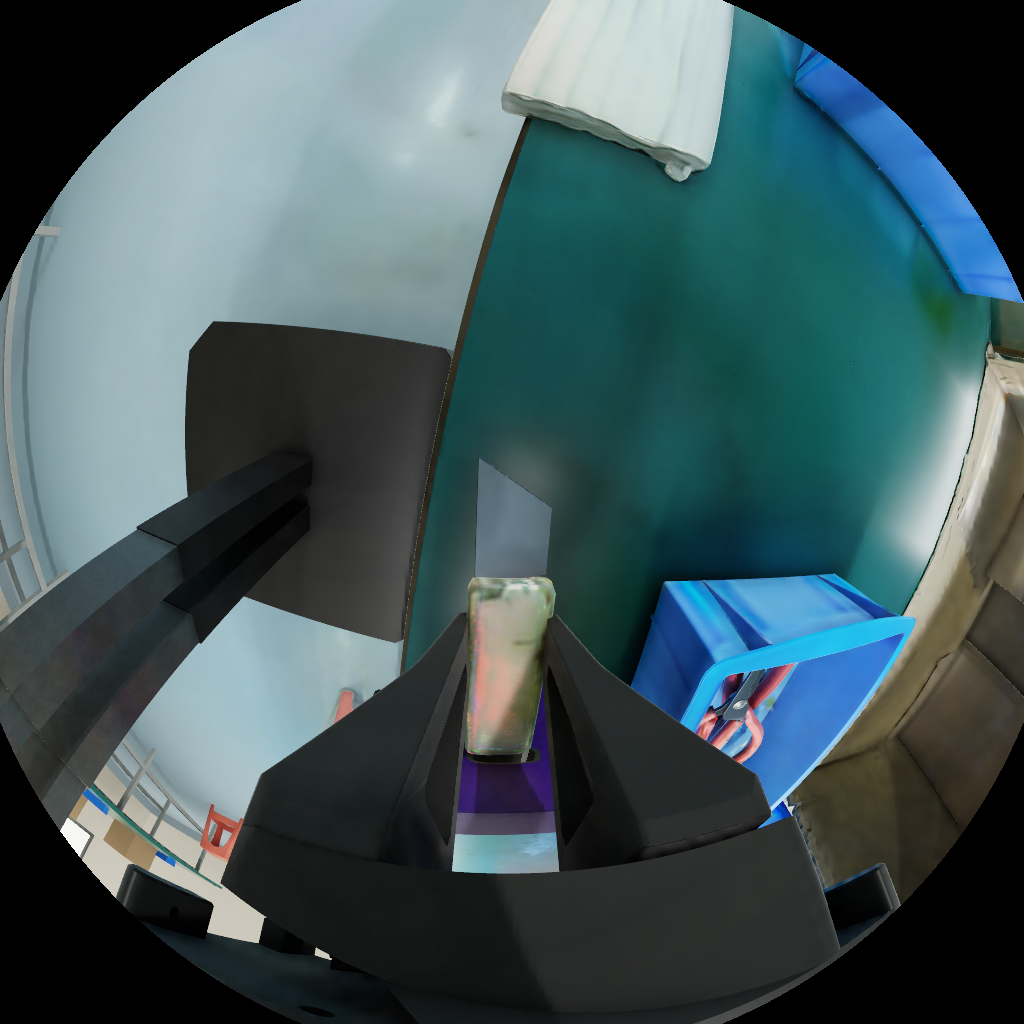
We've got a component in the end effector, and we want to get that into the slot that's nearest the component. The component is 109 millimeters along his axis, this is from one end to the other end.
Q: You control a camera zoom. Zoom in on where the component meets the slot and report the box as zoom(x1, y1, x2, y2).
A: zoom(380, 560, 630, 810)
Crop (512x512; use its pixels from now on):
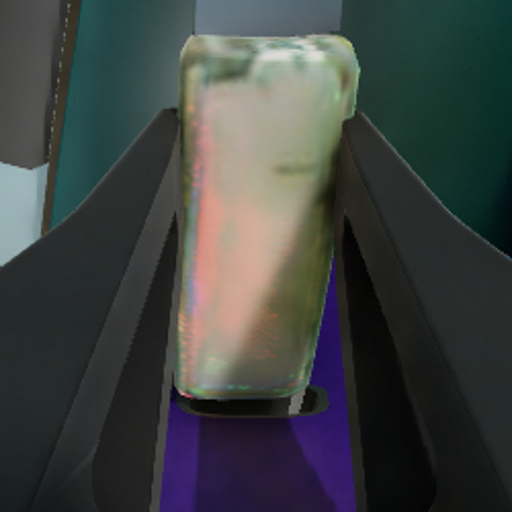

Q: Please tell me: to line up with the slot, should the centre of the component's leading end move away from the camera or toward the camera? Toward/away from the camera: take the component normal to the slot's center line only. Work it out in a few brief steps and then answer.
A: Leading end at [240, 389], slot at [253, 400]
Gap along the axis ≈ 6.1 mm
Pushed straight in, it lands at [237, 405]
Its miss has a component of 7.5 px toward the camera
Scale that way ≈ 4.16 px/mm
Offset = 7.5 / 4.16 = 1.8 mm
=> away

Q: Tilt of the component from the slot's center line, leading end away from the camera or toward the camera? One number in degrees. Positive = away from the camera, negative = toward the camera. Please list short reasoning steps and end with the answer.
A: Leading end at [240, 389]
50 mm back along its center line: [256, 199]
If it were straight, that would be at [265, 205]
The difference has a component of 4.9 px away from the camera
At about 4.66 px/mm, that's 4.9 / 4.66 = 1.1 mm
Its back end leans asin(1.1 / 50) = 1° that way, so its leading end points toward the camera
=> -1

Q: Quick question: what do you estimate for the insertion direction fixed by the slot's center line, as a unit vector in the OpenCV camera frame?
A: [-0.10, 0.93, 0.37]

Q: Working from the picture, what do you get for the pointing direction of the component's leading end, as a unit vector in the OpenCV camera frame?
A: [-0.07, 0.94, 0.34]

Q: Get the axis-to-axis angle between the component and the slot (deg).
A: 2°
